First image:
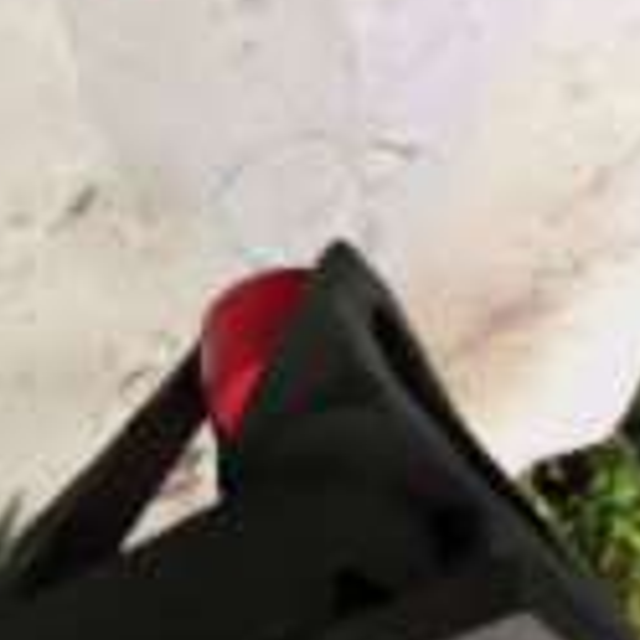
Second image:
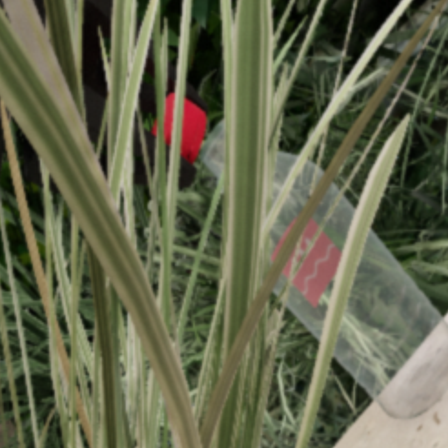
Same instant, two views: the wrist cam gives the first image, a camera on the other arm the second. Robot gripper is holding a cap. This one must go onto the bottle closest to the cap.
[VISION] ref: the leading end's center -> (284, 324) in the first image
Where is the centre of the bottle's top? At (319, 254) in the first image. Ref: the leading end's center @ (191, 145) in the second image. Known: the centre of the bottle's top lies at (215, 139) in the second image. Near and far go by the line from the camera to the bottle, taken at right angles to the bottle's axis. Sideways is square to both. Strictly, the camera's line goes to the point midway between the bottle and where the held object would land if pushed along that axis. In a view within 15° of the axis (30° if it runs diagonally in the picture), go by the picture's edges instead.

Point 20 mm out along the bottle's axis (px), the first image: (361, 332)
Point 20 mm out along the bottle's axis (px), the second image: (188, 107)
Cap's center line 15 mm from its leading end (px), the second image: (166, 127)
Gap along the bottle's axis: 10 mm
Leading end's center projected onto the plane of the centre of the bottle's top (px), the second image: (204, 160)
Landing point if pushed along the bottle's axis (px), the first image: (265, 286)
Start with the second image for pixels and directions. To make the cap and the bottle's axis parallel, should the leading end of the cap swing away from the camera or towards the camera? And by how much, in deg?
Towards, 0.5°
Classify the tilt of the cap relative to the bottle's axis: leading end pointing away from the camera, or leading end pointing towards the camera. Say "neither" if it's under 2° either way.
neither
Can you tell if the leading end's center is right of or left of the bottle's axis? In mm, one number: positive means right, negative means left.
-11
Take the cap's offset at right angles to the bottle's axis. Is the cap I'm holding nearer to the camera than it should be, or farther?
It's nearer than it should be.
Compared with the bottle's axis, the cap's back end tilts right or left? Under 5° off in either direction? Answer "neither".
Left
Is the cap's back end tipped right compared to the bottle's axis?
No
